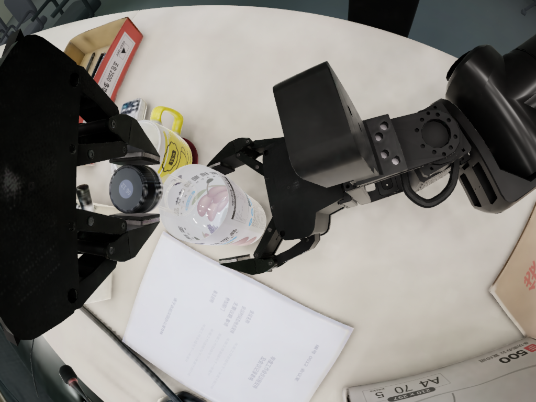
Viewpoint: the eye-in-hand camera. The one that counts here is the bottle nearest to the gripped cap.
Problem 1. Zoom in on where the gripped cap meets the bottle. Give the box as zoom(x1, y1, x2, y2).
zoom(100, 150, 210, 260)
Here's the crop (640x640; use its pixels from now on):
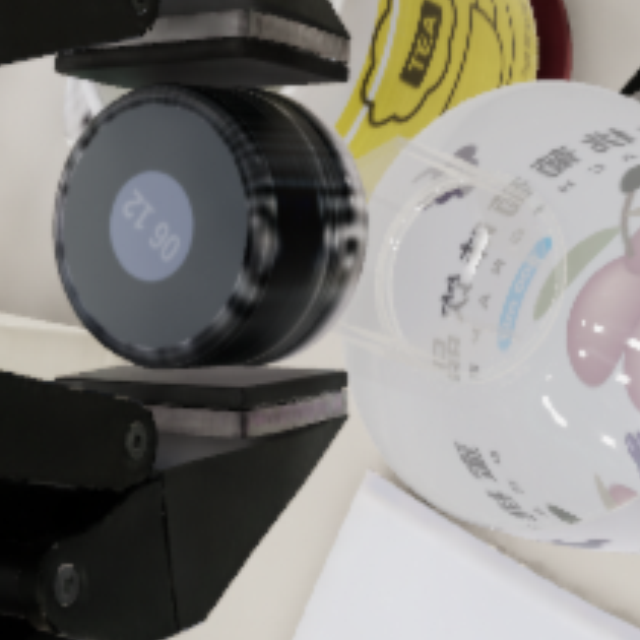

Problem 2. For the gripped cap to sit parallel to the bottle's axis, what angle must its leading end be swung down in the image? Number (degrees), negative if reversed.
10

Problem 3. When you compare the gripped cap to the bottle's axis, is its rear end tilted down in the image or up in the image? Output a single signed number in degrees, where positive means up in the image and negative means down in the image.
-10

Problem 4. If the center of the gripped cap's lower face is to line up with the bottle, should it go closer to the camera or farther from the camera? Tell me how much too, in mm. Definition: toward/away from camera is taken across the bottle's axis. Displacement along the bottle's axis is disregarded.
Closer, 13.5 mm

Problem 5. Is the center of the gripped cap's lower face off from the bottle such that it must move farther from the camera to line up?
No

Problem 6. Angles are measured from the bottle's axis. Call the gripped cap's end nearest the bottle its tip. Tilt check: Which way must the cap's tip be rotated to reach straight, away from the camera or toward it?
The tip must be rotated 8° toward the camera.

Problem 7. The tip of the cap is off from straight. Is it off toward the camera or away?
away
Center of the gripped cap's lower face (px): (254, 227)
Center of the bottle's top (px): (390, 245)
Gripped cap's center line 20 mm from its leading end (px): (152, 225)
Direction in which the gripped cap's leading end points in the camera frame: [0.11, -0.03, 0.99]
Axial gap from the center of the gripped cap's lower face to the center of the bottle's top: 8.8 mm
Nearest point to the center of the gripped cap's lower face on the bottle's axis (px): (349, 229)
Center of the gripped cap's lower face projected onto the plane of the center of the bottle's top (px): (297, 242)
